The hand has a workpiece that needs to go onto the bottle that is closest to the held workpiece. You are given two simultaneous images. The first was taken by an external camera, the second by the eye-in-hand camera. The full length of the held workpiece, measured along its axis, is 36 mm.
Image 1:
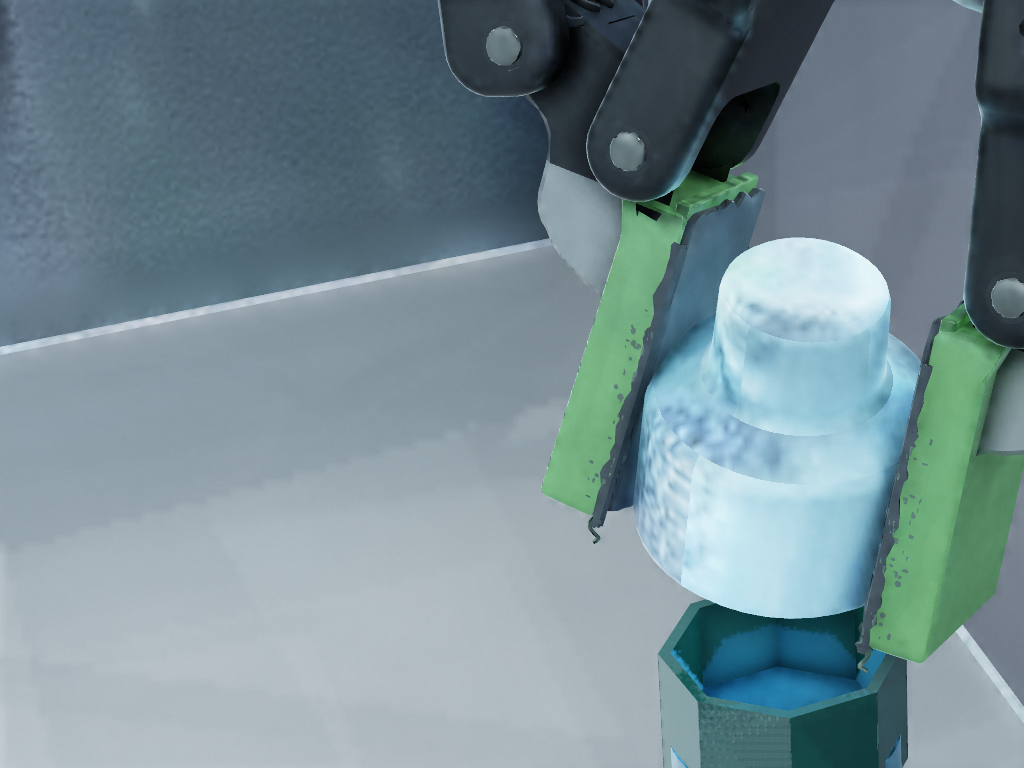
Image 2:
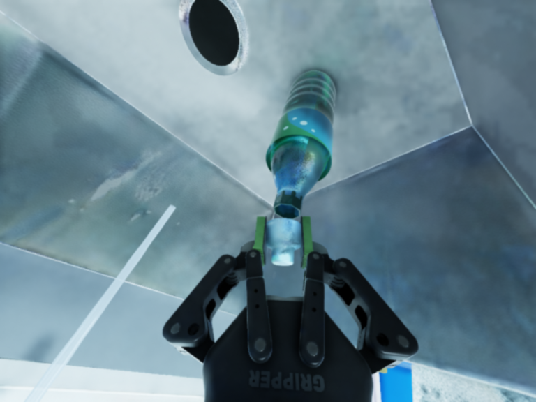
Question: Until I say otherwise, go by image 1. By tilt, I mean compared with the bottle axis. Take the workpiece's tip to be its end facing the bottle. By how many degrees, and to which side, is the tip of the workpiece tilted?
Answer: 5.9° to the left
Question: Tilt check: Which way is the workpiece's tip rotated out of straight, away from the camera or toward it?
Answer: The tip is rotated 9.5° away from the camera.
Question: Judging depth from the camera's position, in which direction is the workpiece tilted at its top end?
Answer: Toward the camera's position
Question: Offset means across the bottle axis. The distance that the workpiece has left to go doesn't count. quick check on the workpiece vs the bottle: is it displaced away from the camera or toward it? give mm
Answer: away from the camera, 2 mm
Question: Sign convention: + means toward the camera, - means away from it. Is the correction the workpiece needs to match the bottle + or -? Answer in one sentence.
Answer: The correction is +.
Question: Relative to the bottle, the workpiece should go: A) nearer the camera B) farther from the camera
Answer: A
